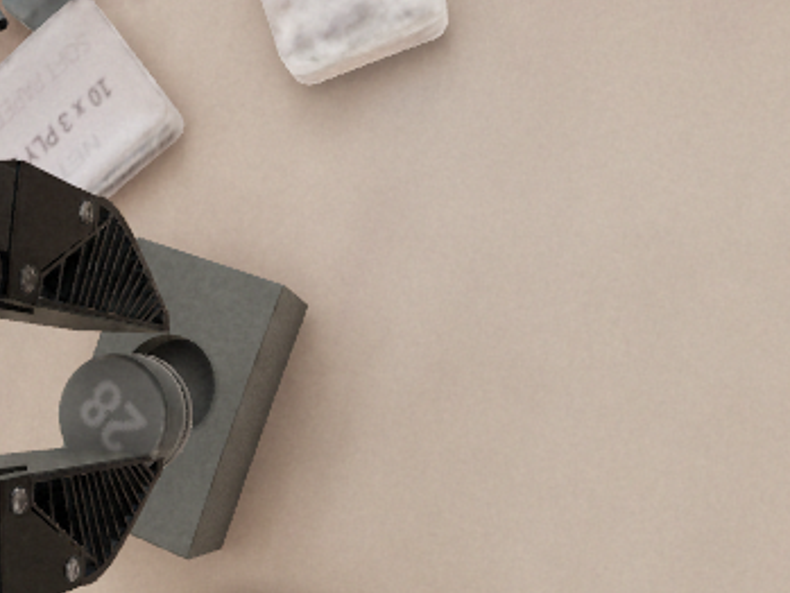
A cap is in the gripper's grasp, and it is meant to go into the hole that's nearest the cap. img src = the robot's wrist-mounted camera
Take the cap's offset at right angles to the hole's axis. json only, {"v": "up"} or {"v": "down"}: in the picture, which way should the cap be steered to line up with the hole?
{"v": "up"}

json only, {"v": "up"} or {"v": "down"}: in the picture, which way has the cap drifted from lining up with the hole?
{"v": "down"}

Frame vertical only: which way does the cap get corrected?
Toward the top

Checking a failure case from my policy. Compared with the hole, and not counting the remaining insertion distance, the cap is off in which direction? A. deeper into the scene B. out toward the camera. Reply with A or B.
B

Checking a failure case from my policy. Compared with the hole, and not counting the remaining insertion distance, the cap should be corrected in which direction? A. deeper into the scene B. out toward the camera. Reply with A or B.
A

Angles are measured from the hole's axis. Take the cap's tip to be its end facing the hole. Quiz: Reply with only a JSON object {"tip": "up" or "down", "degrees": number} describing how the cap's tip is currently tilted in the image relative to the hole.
{"tip": "up", "degrees": 4}

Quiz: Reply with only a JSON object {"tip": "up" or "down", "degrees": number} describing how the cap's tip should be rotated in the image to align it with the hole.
{"tip": "down", "degrees": 4}

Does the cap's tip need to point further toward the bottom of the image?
Yes
